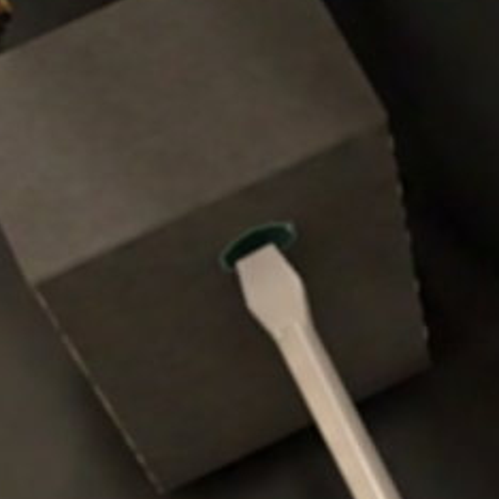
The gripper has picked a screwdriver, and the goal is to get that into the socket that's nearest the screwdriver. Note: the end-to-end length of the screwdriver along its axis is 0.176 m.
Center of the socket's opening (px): [258, 246]
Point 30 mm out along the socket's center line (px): [355, 430]
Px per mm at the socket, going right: 7.6
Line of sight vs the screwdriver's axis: 54°
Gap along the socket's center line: 2.0 mm
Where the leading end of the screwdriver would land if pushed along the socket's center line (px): [249, 243]
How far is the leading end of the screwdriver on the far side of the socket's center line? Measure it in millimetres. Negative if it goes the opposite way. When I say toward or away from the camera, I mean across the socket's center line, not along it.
-1.6
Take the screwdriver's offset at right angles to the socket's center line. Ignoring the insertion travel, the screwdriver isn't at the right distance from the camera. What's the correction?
Move it farther from the camera.
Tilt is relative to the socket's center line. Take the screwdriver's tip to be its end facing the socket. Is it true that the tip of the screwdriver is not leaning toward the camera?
Yes
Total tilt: 2°
